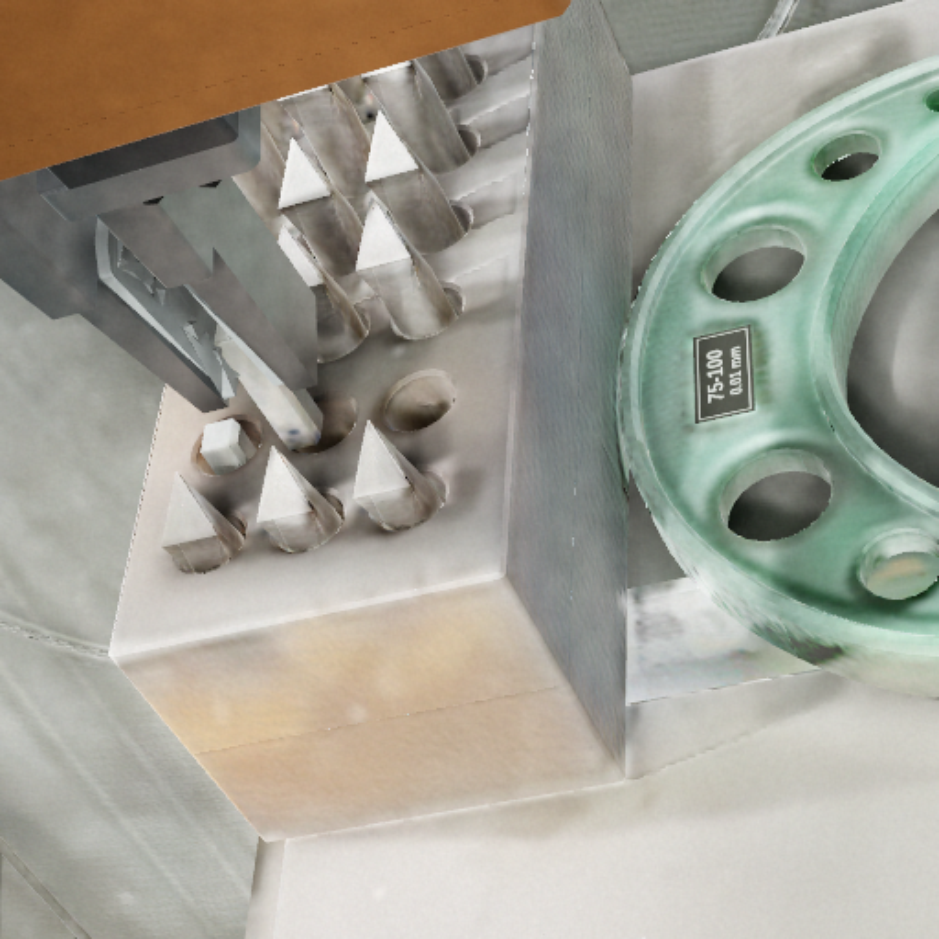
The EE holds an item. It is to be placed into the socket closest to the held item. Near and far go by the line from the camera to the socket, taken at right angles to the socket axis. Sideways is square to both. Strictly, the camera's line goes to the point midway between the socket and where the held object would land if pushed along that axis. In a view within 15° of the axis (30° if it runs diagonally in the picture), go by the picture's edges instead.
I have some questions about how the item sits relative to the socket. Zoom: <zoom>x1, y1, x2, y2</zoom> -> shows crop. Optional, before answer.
<zoom>210, 350, 400, 540</zoom>
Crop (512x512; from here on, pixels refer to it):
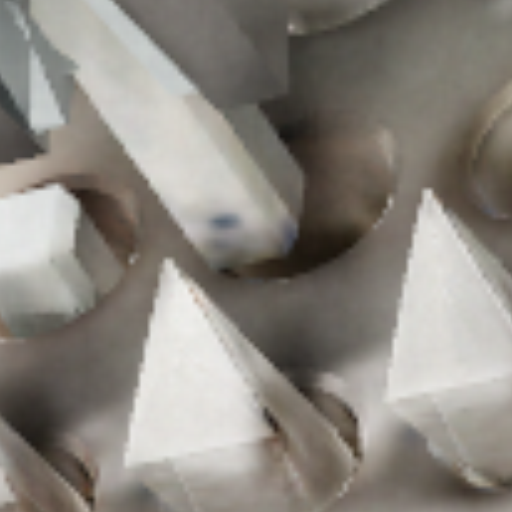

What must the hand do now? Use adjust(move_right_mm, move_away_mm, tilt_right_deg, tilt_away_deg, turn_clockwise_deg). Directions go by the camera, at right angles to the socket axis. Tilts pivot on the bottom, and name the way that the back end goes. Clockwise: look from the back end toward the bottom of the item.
adjust(2.6, 0.6, 2, 2, 0)

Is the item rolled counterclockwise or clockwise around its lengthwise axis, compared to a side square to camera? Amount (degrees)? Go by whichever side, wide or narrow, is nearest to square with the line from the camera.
clockwise, 31 degrees
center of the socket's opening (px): (298, 197)
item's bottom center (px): (263, 222)
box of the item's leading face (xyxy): [212, 173, 313, 271]
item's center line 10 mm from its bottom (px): (190, 117)
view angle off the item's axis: 48 degrees
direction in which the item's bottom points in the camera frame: [0.37, 0.60, 0.71]
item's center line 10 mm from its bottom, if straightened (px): (192, 110)
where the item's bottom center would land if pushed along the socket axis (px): (265, 225)
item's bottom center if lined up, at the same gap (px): (296, 193)
